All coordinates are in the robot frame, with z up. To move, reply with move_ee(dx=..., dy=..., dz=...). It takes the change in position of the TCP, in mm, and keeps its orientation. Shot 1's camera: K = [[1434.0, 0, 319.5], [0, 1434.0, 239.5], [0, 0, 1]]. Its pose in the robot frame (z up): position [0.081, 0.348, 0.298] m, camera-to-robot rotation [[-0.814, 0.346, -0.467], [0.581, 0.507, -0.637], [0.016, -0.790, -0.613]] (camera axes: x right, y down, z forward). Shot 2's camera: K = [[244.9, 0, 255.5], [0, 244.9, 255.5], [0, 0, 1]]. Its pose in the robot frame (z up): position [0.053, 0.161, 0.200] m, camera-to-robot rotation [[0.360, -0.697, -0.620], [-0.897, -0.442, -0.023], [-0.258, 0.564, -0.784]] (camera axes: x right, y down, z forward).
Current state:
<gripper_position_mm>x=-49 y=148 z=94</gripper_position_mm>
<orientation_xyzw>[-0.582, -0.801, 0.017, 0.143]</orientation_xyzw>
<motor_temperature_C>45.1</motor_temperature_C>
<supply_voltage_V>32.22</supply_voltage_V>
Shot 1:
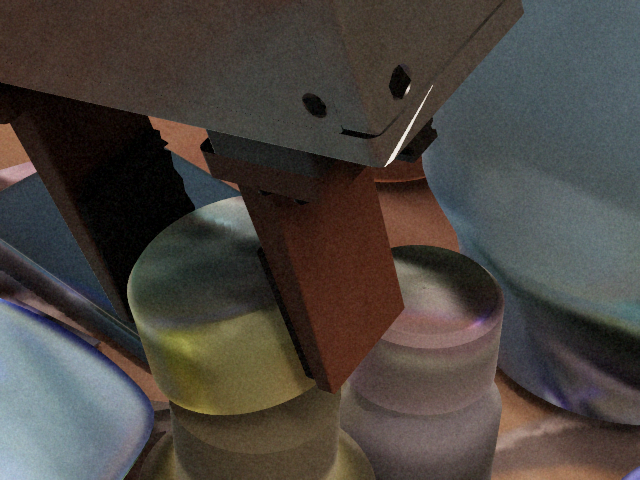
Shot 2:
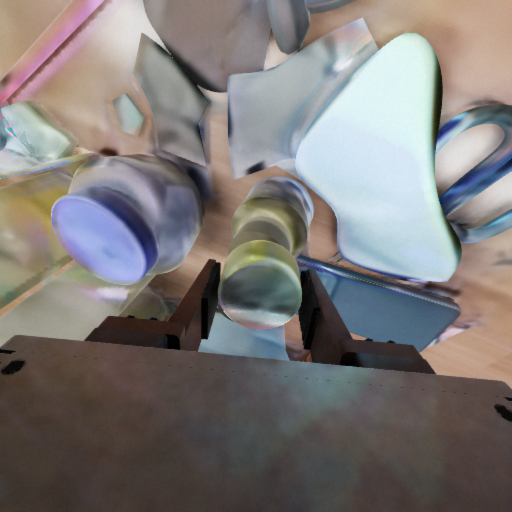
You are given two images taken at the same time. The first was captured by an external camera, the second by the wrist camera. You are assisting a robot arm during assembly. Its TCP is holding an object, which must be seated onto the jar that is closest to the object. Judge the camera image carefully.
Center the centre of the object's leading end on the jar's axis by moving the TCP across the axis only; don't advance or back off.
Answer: move_ee(dx=5, dy=7, dz=0)
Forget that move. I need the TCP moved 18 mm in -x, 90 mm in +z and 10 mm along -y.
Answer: move_ee(dx=-18, dy=-10, dz=90)
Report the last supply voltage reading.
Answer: 32.22 V
